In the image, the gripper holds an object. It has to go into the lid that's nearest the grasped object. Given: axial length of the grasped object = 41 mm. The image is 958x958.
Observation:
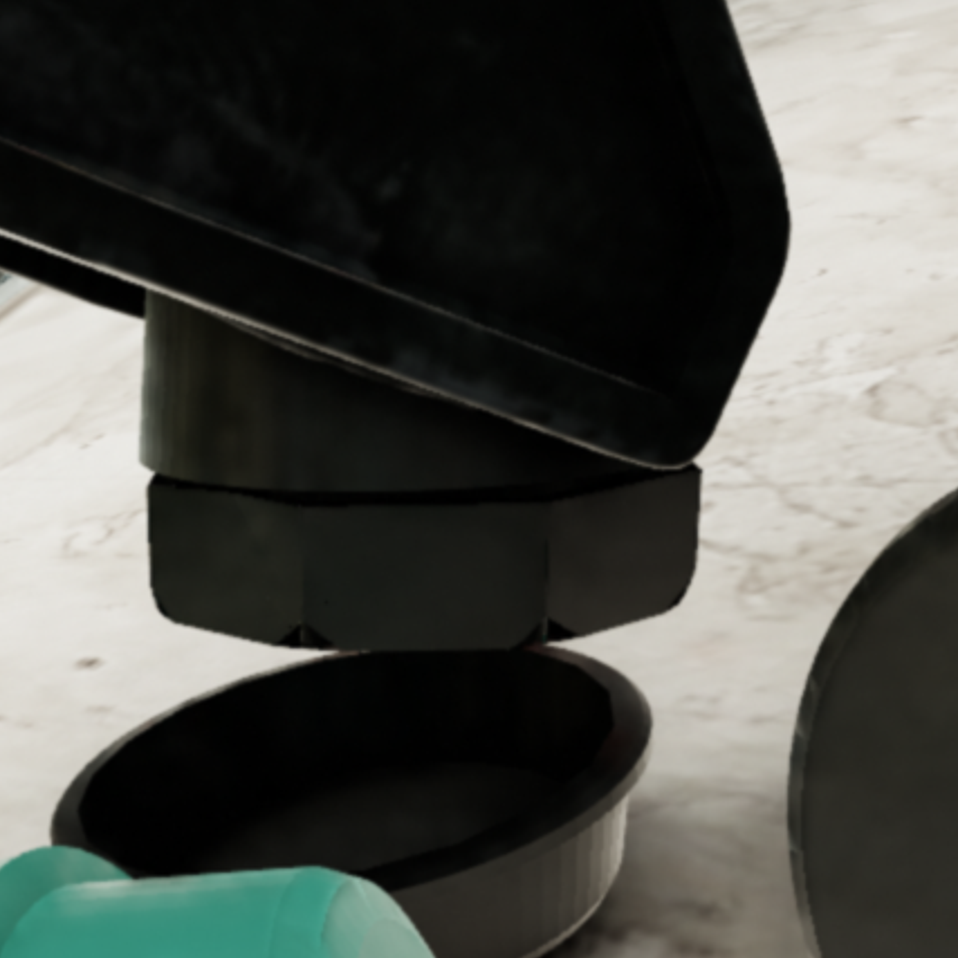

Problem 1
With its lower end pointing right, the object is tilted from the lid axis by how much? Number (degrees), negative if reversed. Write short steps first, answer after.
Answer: Lower end at (412, 587)
10 mm back along its center line: (414, 412)
If it were straight, that would be at (379, 420)
The difference has a component of 36.5 px right
At about 18.5 px/mm, that's 36.5 / 18.5 = 2.0 mm
Its upper end leans asin(2.0 / 10) = 12° that way, so its lower end points left
So: -12

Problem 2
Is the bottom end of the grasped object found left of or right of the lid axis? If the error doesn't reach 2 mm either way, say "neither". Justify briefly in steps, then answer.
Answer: Lower end at (412, 587), lid at (336, 753)
Gap along the axis ≈ 9.7 mm
Pushed straight in, it lands at (442, 739)
Its miss has a component of 106.9 px right
Scale that way ≈ 16.97 px/mm
Offset = 106.9 / 16.97 = 6.3 mm
So: right

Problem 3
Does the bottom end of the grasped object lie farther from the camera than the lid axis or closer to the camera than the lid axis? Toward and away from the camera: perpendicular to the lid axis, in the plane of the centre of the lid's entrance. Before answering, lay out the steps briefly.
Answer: Lower end at (412, 587), lid at (336, 753)
Gap along the axis ≈ 9.7 mm
Pushed straight in, it lands at (442, 739)
Its miss has a component of 7.6 px closer to the camera
Scale that way ≈ 6.56 px/mm
Offset = 7.6 / 6.56 = 1.2 mm
So: closer

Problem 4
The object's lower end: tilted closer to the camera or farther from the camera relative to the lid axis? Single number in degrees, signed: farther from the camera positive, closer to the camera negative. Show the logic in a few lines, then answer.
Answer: If it were straight, the object would be seen about 71° from end-on
It's seen about 77° from end-on
Its upper end leans 77 - 71 = 6° farther from the camera, so its lower end points closer to the camera
So: -6

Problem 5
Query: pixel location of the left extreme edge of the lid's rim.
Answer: (78, 807)

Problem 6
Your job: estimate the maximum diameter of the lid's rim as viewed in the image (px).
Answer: 541

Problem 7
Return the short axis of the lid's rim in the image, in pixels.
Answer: 211

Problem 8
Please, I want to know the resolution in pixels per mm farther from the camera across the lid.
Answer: 6.5
